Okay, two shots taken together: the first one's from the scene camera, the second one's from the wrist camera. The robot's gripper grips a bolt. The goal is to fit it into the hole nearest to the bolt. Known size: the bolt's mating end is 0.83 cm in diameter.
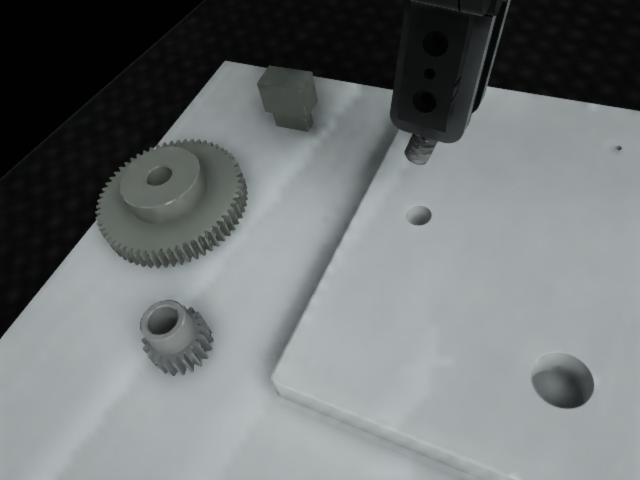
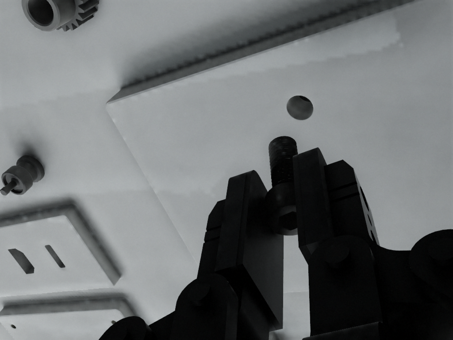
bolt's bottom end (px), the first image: [415, 156]
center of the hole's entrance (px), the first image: [418, 215]
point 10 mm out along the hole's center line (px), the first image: [418, 197]
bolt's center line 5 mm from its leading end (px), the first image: [421, 145]
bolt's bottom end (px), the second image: [282, 145]
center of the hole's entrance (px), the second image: [299, 108]
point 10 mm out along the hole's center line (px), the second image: [292, 122]
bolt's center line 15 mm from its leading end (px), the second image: [286, 183]
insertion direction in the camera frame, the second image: [0.35, -0.55, 0.76]
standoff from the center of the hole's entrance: 27.5 mm
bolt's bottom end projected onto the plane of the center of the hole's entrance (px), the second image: [304, 103]
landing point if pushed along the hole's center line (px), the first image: [417, 209]
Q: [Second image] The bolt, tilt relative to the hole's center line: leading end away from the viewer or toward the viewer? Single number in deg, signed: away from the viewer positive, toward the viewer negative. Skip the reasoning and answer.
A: -3.0
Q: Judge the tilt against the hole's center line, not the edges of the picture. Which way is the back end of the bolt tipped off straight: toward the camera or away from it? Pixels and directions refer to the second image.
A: The back end is tipped away from the camera.
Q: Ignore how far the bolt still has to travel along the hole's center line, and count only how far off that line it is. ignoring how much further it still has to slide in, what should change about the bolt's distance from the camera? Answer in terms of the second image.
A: make it farther
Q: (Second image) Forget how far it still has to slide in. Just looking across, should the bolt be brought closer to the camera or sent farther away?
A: farther away
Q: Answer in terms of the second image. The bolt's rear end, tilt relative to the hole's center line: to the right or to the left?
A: right
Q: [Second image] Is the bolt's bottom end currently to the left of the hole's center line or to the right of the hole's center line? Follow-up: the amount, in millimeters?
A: right, 0.6 mm
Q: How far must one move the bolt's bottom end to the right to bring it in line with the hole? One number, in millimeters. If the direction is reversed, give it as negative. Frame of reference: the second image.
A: -0.6
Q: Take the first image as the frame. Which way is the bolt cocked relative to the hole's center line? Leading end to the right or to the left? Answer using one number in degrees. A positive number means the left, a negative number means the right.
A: 22.2
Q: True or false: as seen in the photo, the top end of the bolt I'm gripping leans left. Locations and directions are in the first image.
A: False
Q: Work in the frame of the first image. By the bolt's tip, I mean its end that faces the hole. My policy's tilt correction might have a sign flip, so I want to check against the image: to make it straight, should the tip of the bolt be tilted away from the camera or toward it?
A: The tip should be tilted away from the camera.
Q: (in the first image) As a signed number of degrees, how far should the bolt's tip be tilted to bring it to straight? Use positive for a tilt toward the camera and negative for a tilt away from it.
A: -7.1°
